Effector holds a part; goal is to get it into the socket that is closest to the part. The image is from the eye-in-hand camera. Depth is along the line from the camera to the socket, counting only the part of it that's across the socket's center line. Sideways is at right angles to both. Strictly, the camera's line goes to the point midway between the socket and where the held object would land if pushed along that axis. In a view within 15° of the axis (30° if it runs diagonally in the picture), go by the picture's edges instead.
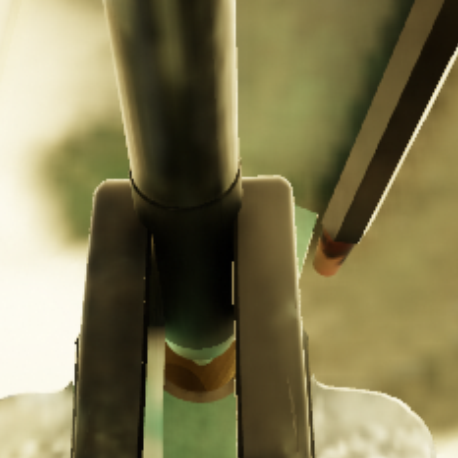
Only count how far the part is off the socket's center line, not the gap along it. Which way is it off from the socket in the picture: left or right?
Right

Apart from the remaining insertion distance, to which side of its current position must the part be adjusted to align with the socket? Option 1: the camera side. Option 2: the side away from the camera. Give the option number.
2

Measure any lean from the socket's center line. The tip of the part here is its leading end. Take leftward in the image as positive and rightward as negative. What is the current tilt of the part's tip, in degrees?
-15°

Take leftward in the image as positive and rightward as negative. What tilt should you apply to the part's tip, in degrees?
15°

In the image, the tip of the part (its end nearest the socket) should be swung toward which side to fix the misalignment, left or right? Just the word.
left
